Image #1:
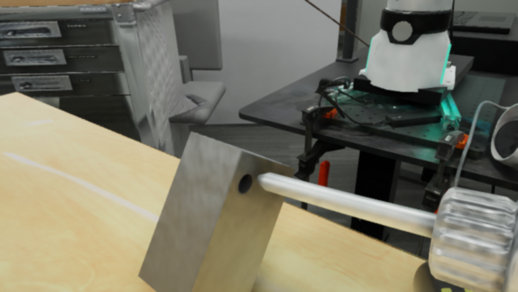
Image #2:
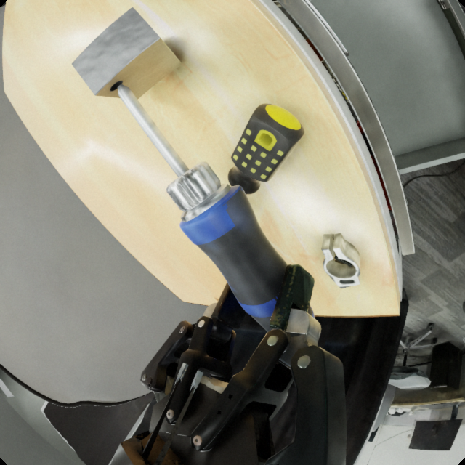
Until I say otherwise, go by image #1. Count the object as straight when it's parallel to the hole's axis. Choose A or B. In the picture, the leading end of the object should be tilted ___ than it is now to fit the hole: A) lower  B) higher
B

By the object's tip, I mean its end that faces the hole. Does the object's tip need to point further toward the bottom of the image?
No

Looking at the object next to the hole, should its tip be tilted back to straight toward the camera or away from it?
Its tip should be tilted back toward the camera.

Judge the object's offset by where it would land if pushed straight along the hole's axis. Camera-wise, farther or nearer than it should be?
Farther

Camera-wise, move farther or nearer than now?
Nearer

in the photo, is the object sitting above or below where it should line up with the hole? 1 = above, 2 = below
1
